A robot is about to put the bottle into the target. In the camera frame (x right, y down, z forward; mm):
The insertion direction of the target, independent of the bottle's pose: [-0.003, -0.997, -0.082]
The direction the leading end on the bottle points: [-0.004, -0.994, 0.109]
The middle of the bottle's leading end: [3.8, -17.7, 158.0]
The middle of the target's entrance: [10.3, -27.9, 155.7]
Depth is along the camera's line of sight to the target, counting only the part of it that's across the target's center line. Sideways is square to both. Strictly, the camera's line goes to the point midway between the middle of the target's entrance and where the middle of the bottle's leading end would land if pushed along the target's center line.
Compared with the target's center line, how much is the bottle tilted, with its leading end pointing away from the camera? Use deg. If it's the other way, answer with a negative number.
+11
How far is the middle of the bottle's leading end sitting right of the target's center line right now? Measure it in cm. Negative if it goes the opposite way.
-0.7
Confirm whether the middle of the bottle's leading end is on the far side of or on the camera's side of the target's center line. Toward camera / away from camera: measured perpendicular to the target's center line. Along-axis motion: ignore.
Far side
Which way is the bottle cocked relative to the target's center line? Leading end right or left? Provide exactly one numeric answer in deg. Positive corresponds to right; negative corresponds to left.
-1
